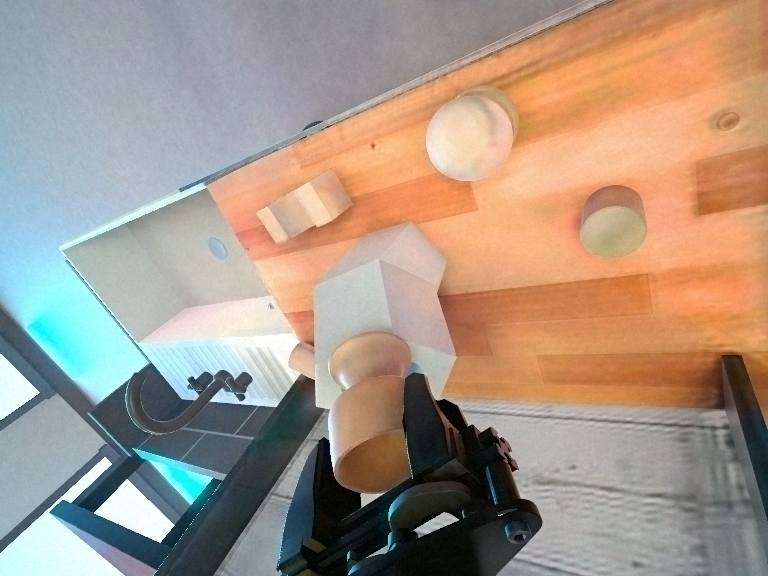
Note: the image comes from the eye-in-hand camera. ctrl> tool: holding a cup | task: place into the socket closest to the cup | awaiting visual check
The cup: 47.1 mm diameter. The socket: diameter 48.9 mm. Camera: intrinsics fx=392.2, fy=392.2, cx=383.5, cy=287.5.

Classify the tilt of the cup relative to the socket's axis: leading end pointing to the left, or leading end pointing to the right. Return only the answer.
Left

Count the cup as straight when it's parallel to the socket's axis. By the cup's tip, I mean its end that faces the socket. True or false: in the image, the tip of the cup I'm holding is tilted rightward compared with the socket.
False

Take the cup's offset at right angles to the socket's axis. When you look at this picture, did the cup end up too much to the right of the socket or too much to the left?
left

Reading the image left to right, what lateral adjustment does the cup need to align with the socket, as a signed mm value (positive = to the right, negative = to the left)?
+5.4 mm

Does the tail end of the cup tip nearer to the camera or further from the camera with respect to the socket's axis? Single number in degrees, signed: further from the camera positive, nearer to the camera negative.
-9.4

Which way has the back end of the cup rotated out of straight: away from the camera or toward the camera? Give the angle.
Toward the camera, 9.4°

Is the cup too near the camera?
Yes

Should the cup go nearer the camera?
No

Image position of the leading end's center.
(370, 361)

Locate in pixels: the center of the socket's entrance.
(383, 383)

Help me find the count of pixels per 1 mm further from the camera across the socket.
0.9

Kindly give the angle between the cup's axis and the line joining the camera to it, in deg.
47.4

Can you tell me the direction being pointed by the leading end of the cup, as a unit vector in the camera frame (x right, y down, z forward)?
[-0.18, -0.58, 0.79]

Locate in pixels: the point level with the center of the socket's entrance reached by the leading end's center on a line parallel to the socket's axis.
(369, 355)
